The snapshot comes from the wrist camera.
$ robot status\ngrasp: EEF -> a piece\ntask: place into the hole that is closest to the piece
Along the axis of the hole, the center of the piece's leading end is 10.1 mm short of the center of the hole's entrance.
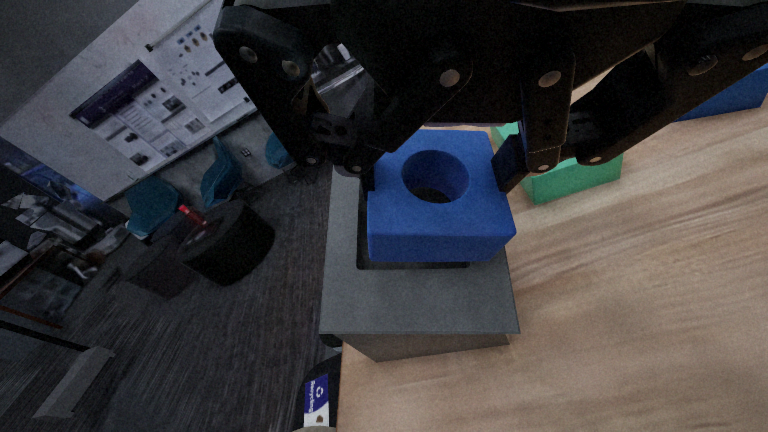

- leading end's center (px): [425, 210]
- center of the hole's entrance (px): [410, 216]
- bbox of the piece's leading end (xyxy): [368, 167, 491, 262]
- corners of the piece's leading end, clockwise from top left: [371, 167], [470, 168], [491, 262], [368, 262]
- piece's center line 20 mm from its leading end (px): [429, 193]
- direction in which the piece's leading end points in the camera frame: [-0.01, 0.51, 0.86]
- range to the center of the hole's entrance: 19.1 cm
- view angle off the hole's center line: 22°
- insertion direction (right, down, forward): [0.07, 0.37, 0.92]
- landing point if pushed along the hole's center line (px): [424, 215]
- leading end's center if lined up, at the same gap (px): [410, 210]
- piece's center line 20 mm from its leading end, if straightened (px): [427, 197]
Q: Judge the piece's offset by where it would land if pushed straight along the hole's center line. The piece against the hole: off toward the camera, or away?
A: away
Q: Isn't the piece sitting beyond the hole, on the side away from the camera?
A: Yes
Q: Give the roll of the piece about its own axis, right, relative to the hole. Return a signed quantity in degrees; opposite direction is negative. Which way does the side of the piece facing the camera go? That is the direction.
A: 0
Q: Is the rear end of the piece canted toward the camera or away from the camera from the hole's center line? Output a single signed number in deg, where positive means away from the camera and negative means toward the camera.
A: 9
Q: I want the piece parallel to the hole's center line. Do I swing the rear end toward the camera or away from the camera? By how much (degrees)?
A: 9° toward
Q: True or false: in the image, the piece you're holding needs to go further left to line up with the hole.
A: True
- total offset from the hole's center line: 10.1 mm
